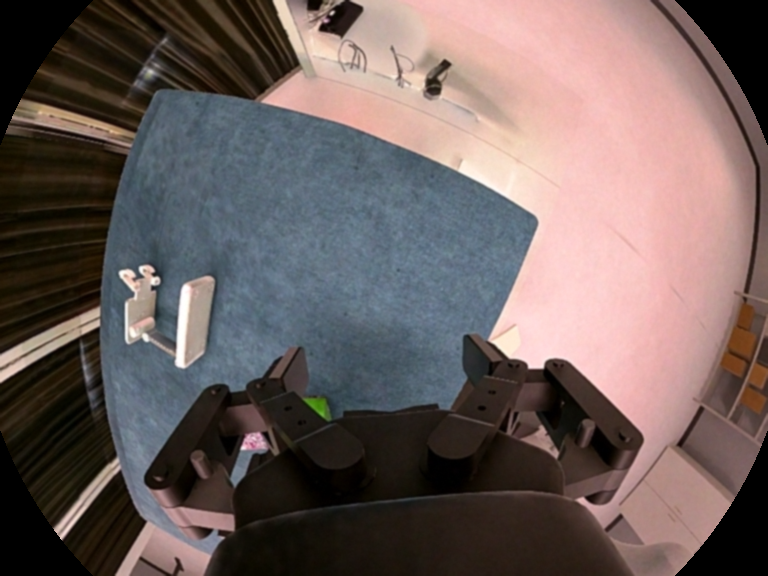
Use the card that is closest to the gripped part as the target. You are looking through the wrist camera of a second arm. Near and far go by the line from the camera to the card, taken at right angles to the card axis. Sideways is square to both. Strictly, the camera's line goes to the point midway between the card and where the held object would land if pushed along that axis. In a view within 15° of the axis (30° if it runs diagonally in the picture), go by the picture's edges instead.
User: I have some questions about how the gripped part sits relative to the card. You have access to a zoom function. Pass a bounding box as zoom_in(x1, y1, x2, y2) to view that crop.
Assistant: zoom_in(250, 360, 370, 480)
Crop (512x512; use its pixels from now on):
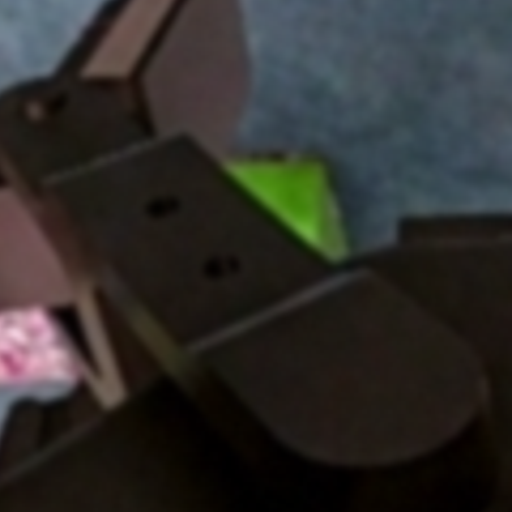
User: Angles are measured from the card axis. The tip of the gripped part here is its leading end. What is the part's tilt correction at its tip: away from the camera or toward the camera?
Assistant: The tip needs 11° away from the camera.
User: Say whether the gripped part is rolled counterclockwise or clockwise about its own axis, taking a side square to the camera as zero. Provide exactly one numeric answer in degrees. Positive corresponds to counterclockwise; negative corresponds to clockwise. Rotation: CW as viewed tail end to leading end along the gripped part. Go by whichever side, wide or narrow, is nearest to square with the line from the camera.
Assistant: 19
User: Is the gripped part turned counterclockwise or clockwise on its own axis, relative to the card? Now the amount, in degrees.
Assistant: Counterclockwise, 1°
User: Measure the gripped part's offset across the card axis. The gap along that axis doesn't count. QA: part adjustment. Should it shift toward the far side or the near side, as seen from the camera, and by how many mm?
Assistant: Far side, 19 mm
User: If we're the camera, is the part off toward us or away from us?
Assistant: toward us
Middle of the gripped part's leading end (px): (248, 230)
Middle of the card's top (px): (262, 261)
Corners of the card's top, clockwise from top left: (153, 153), (326, 152), (367, 355), (208, 353)
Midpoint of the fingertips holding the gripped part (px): (240, 302)
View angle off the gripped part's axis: 51°
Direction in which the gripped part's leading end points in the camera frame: [-0.07, -0.41, 0.91]
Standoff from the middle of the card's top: 10 mm
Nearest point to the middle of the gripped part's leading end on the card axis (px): (257, 279)
